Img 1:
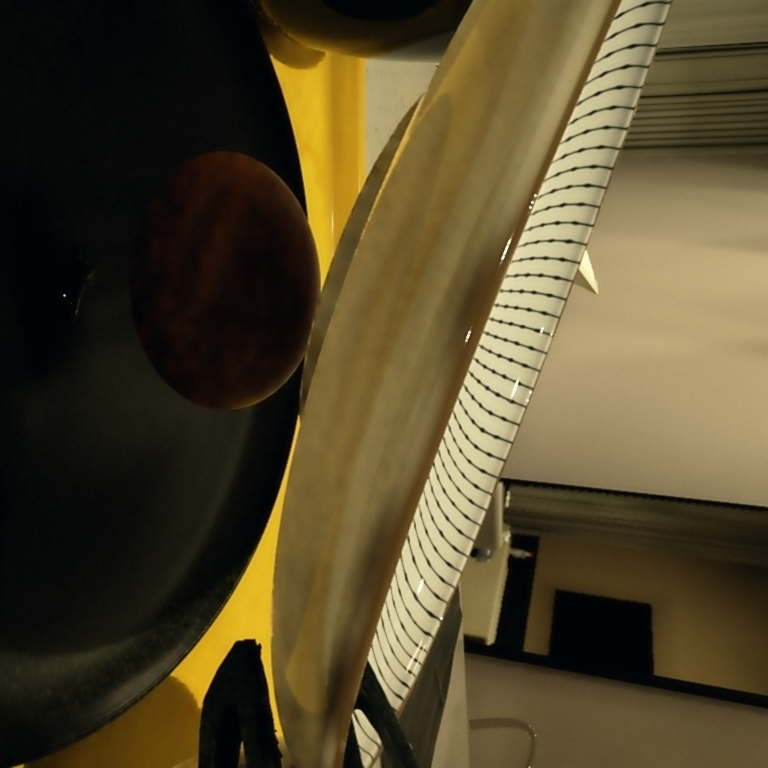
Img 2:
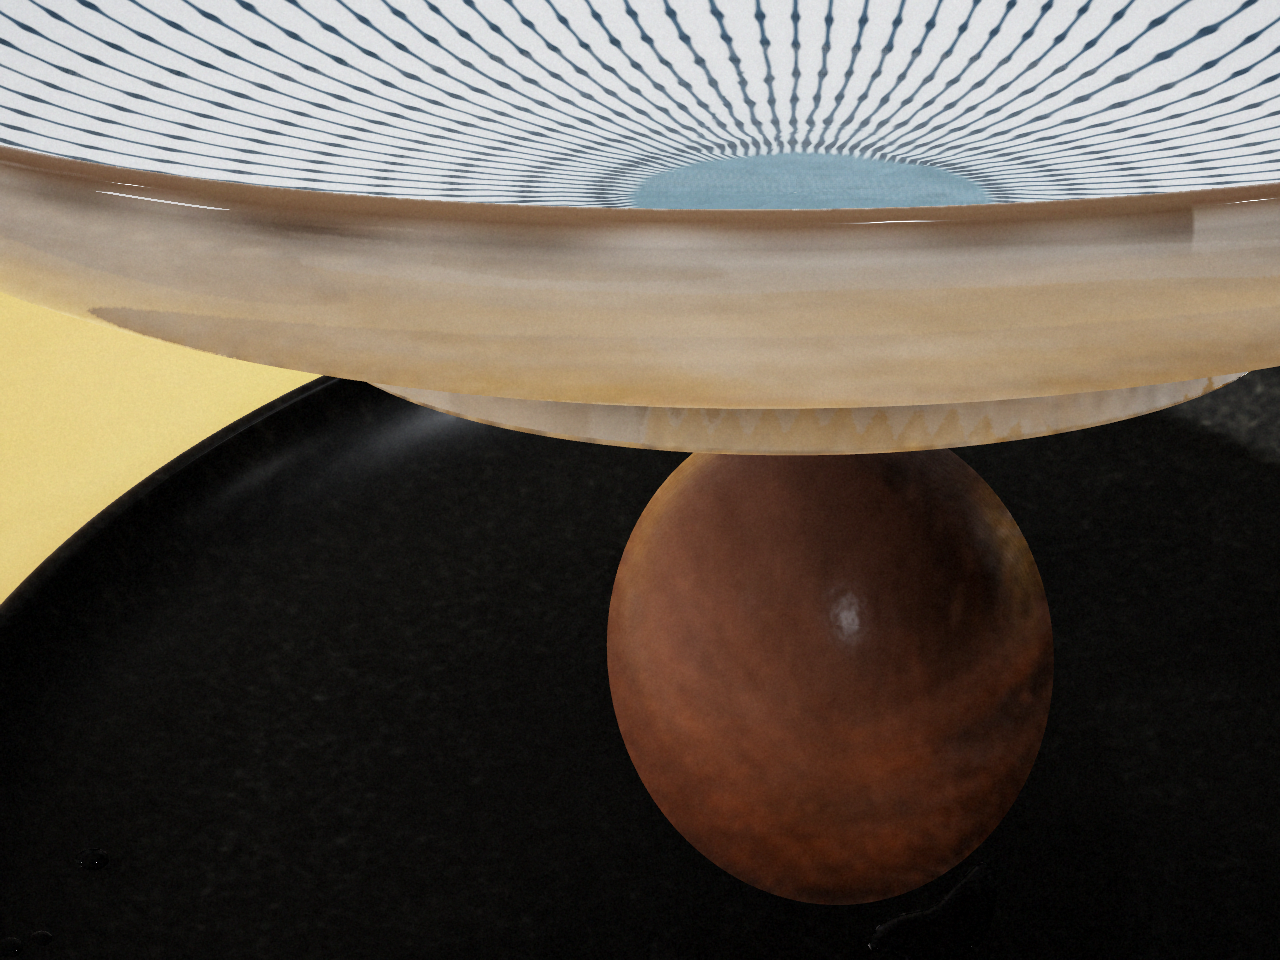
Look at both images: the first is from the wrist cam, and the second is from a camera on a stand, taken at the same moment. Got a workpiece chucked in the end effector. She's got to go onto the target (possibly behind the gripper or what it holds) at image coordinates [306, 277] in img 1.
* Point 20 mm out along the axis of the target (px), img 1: [392, 279]
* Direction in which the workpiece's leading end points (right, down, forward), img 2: [0.00, 0.94, 0.34]
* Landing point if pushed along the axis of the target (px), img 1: [309, 282]
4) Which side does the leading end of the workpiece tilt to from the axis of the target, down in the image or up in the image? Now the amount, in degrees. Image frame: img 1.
Up, 17°
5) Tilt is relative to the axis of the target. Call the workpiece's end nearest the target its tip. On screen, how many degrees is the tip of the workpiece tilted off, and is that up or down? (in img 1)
17°, up
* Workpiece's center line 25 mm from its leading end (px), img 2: [799, 22]
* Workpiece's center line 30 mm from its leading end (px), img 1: [530, 330]
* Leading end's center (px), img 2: [794, 301]
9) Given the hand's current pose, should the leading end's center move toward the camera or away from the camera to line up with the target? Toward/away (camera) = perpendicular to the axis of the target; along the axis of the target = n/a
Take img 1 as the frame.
Toward
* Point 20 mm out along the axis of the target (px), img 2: [811, 315]
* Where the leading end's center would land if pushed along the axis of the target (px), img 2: [804, 489]
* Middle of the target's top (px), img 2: [820, 498]
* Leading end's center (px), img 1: [397, 285]
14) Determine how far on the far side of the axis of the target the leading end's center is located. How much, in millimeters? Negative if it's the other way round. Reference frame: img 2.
1.5
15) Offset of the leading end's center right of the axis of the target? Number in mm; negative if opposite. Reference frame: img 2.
-1.5
